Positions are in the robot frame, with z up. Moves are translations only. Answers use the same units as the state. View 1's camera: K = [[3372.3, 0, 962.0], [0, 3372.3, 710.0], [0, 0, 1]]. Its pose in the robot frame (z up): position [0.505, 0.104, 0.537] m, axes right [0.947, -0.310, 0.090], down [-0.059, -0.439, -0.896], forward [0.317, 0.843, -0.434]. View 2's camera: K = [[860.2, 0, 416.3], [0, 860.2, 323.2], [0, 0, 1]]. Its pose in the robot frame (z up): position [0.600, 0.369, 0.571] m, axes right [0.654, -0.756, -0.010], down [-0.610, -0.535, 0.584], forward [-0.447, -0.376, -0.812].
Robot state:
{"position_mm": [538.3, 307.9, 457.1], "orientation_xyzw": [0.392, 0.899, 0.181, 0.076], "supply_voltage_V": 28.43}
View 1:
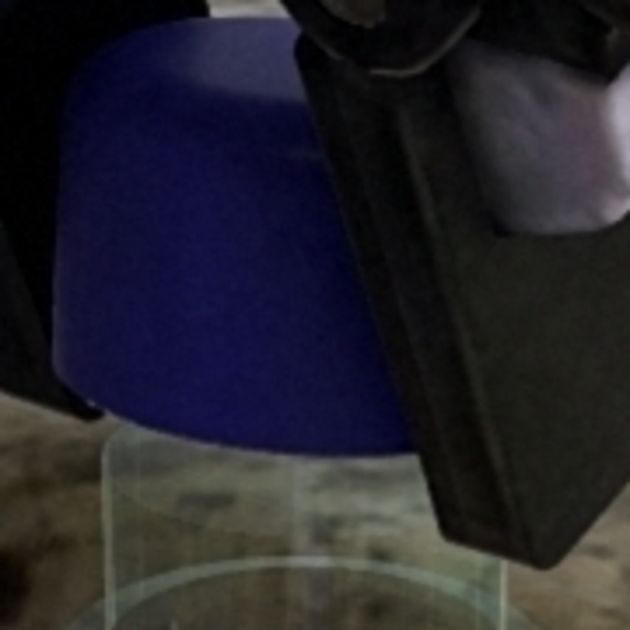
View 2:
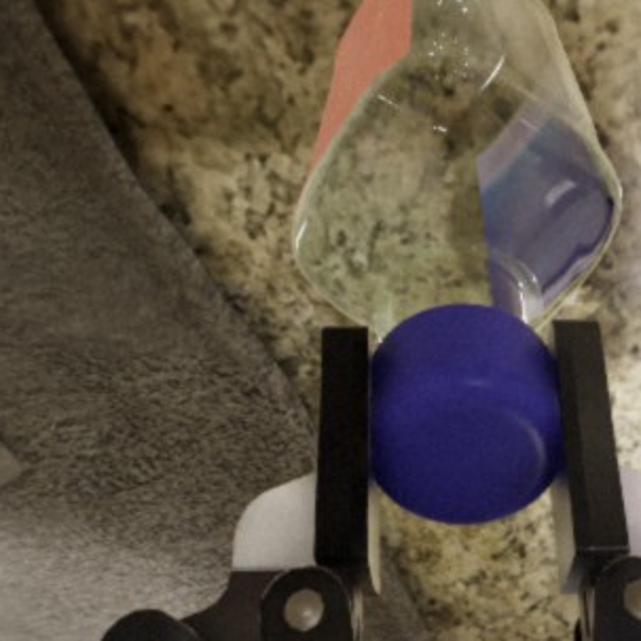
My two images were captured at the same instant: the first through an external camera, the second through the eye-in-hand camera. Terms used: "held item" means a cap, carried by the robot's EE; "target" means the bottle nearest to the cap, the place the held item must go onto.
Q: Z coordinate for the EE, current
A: 457.1
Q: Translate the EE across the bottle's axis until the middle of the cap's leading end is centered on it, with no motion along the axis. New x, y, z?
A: [538.2, 307.6, 457.1]
